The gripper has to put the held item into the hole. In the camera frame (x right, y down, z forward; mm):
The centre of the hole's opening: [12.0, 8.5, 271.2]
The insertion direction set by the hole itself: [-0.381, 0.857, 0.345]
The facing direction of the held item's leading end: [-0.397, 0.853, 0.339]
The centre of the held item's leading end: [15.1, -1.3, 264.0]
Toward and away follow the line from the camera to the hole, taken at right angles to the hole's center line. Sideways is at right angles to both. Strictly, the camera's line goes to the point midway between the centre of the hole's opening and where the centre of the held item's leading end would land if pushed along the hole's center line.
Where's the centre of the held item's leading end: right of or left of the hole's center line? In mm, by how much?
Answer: left, 1 mm

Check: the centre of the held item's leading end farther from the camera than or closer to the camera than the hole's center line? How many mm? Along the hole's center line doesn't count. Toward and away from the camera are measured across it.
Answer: closer, 3 mm

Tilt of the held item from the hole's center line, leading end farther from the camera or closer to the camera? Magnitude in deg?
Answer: 0 deg

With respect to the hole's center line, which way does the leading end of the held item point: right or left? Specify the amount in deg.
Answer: left, 1 deg
